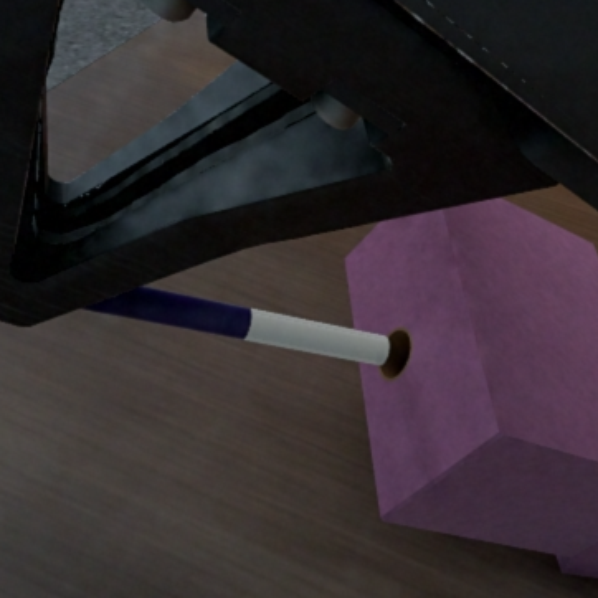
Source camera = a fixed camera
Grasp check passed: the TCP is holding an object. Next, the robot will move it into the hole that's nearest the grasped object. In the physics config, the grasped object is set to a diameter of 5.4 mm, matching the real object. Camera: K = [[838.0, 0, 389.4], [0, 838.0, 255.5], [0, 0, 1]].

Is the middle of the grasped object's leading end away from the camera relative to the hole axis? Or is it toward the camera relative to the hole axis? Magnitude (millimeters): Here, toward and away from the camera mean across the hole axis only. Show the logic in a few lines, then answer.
Leading end at (381, 350), hole at (395, 353)
Gap along the axis ≈ 2.9 mm
Pushed straight in, it lands at (394, 354)
Its miss has a component of 0.5 px away from the camera
Scale that way ≈ 3.08 px/mm
Offset = 0.5 / 3.08 = 0.2 mm
=> Away, 0.2 mm

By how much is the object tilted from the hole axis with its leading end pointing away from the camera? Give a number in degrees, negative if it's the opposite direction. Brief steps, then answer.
If it were straight, the object would be seen about 57° from end-on
It's seen about 63° from end-on
Its rear end leans 63 - 57 = 6° away from the camera, so its leading end points toward the camera
=> -6
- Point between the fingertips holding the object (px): (1, 276)
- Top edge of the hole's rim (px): (402, 330)
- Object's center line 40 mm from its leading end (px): (163, 307)
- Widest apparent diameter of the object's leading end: 30 px
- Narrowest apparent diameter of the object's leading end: 14 px
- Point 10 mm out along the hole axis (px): (350, 339)
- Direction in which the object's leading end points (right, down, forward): [0.87, 0.22, 0.45]
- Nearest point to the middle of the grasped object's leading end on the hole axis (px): (382, 349)
